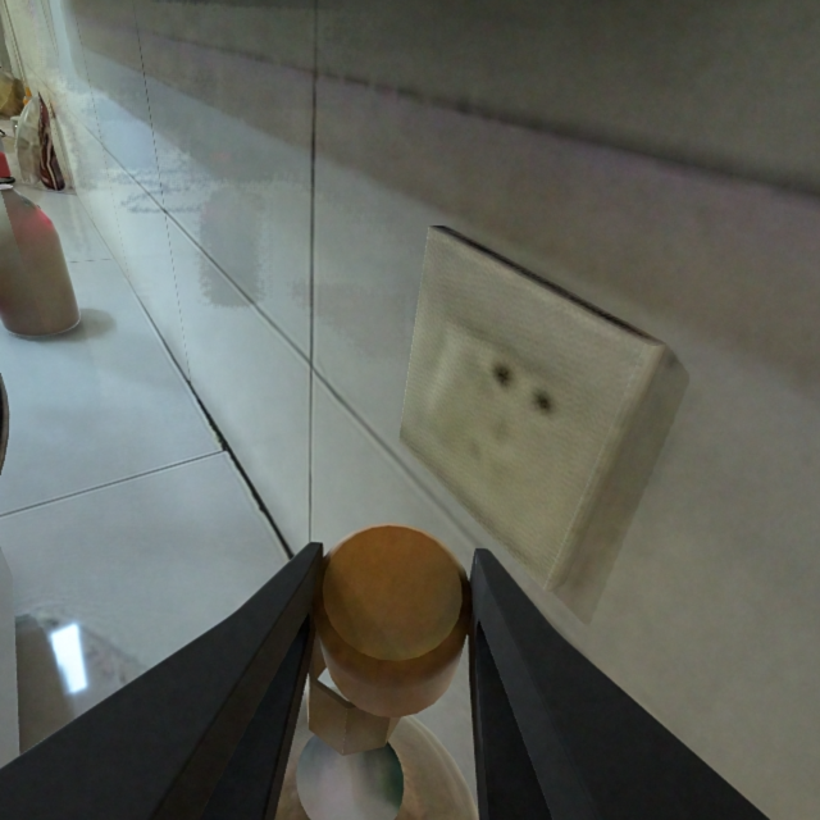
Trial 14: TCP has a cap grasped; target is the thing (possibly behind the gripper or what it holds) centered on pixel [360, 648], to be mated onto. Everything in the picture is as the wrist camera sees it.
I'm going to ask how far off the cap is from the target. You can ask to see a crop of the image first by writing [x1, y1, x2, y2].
[230, 490, 530, 790]
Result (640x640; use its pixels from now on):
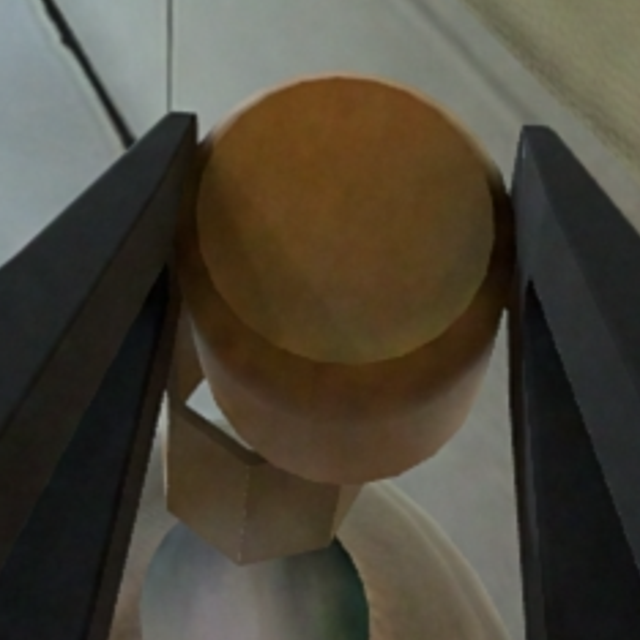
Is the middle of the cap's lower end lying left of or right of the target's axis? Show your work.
Bottom at [344, 318], target at [278, 338]
Gap along the axis ≈ 4.7 mm
Pushed straight on, it lands at [340, 340]
Its miss has a component of 62.4 px right
Scale that way ≈ 8.52 px/mm
Offset = 62.4 / 8.52 = 7.3 mm
Final answer: right
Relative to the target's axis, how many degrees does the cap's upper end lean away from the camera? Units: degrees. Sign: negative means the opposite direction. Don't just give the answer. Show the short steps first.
If it were straight, the cap would be seen about 31° from end-on
It's seen about 20° from end-on
Its upper end leans 31 - 20 = 11° towards the camera, so its bottom points away from the camera
Final answer: -11
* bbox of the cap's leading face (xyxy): [196, 181, 489, 485]
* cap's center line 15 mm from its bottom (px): [353, 266]
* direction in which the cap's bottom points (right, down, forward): [-0.09, 0.70, 0.71]
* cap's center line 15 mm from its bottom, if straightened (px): [358, 241]
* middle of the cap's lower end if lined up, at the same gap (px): [280, 315]
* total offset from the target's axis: 7.4 mm
